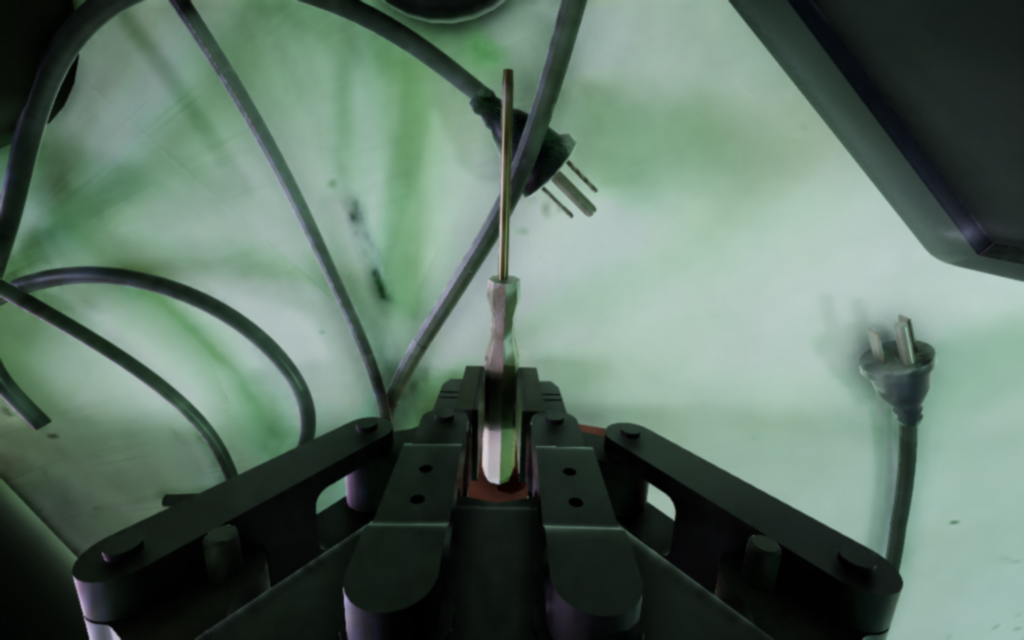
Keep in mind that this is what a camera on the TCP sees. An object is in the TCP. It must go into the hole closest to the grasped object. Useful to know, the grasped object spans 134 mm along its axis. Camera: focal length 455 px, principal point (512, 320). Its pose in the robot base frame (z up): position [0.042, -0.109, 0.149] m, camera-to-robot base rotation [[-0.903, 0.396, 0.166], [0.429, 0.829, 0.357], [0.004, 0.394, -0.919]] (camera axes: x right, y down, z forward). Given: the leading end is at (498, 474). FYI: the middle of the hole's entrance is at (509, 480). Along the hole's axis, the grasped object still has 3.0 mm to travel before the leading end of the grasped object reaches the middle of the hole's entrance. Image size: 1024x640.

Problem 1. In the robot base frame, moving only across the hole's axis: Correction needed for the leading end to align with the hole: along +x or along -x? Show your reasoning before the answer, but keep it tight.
Move right ≈ 4.4 mm, along [-0.90, 0.43, -0.02]
Move farther from the camera ≈ 0.2 mm, along [0.01, -0.01, -1.00]
x: 4.4 × -0.9 + 0.2 × 0.01 = -4.0 mm
So: -x

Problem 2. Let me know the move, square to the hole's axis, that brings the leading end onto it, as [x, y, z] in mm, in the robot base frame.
[-3.9, 1.9, -0.3]

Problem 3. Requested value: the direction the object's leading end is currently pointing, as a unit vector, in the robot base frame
[0.45, 0.89, 0.03]

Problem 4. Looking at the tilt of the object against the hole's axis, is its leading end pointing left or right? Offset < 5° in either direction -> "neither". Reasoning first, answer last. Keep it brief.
Leading end at (498, 474)
50 mm back along its center line: (500, 353)
If it were straight, that would be at (496, 355)
The difference has a component of 4.0 px right
At about 3.01 px/mm, that's 4.0 / 3.01 = 1.3 mm
Its rear end leans asin(1.3 / 50) = 1° that way, so its leading end points left
So: neither

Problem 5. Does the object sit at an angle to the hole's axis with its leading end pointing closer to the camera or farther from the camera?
Closer

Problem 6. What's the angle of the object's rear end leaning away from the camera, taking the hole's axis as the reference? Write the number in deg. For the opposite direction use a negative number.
+2
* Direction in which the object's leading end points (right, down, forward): [-0.03, 0.93, 0.36]
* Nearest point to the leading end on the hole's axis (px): (509, 473)
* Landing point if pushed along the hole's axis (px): (498, 480)
